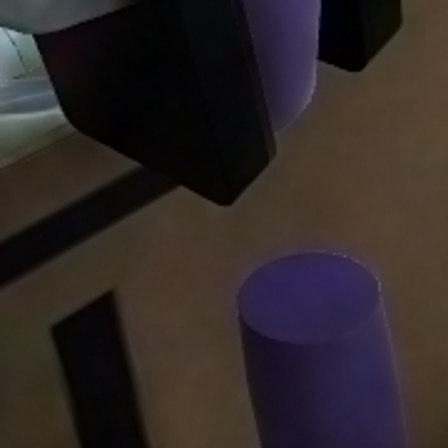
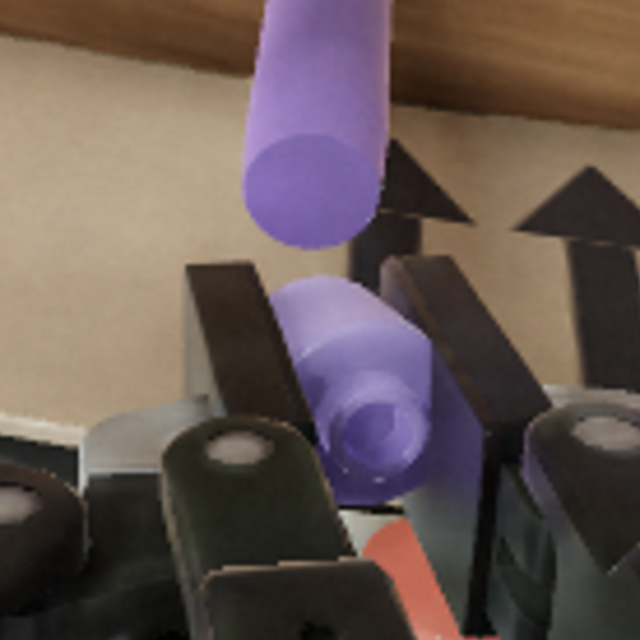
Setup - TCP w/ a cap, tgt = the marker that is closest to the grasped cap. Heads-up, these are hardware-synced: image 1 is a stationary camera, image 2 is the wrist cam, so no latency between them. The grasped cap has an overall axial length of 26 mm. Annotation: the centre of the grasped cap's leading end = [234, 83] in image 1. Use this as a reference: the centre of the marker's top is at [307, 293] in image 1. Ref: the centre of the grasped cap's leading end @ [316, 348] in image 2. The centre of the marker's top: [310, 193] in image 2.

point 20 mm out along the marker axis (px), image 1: [282, 133]
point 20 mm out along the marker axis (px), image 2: [295, 290]
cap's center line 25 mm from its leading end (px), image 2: [370, 434]
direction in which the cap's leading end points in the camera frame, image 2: [-0.01, -0.33, 0.94]
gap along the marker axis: 26.3 mm
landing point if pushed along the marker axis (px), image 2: [333, 214]
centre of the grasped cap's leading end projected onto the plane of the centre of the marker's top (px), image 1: [272, 298]
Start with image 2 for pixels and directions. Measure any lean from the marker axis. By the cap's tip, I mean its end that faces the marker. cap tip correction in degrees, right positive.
12.7
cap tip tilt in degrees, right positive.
-12.7
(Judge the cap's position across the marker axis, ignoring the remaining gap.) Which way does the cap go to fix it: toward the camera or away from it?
Toward the camera, 2.5 mm.
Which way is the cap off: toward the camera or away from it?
Away from the camera, 2.5 mm.
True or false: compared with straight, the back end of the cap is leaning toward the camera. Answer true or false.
true
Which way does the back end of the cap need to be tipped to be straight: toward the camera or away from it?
The back end needs to be tipped away from the camera.
